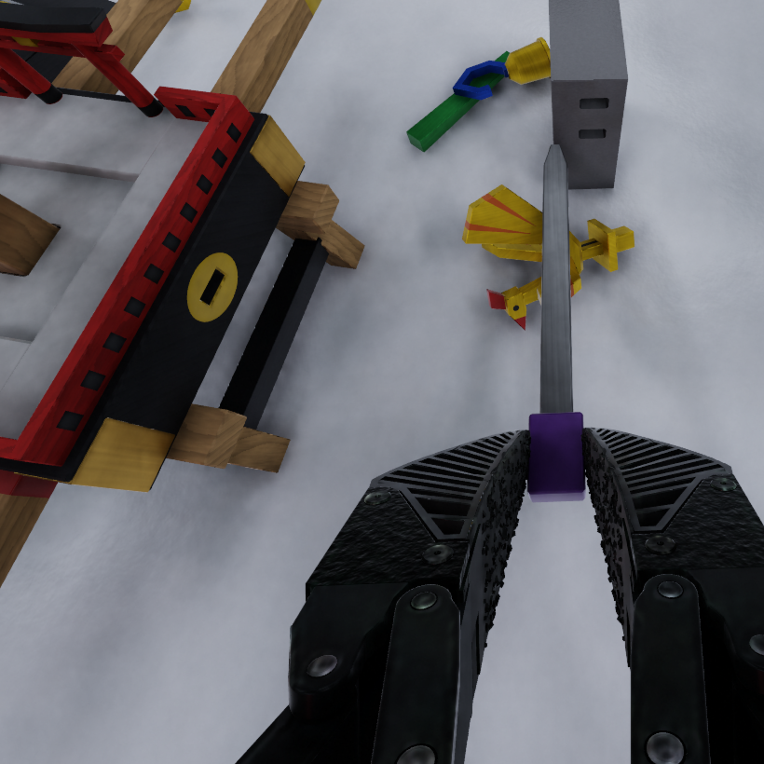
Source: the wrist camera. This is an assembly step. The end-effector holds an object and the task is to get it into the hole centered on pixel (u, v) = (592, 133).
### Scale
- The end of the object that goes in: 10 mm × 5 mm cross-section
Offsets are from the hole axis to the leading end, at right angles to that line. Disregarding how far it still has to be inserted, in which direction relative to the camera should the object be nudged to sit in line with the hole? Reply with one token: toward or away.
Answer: toward
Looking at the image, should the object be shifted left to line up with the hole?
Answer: No
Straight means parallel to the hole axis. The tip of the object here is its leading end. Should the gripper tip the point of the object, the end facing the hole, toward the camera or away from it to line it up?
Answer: Toward the camera
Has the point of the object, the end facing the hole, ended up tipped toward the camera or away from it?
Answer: Away from it
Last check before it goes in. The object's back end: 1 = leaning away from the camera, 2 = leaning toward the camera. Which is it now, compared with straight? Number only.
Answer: 2
